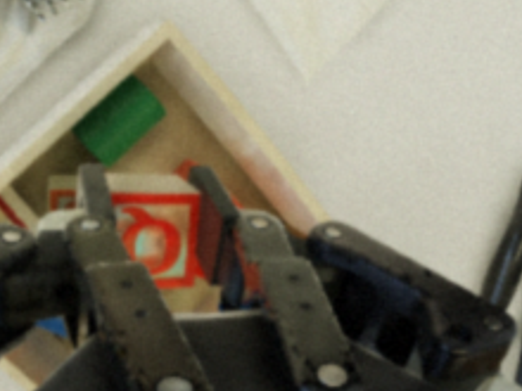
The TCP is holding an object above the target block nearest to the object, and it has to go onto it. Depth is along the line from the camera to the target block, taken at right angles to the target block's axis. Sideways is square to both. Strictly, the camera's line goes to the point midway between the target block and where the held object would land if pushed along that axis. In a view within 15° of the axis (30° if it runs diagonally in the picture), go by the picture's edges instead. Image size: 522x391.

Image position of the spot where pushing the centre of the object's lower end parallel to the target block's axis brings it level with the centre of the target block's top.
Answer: (118, 194)
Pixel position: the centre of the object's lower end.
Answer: (133, 216)
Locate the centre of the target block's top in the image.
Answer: (85, 224)
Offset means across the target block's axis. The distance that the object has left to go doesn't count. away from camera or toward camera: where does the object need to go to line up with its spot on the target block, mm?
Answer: away from camera, 5 mm
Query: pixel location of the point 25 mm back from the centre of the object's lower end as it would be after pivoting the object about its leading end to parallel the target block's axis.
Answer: (147, 237)
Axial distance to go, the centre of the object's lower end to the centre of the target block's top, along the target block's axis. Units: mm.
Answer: Unclear at this size: roughly 16 to 39 mm. A closer look would settle it.
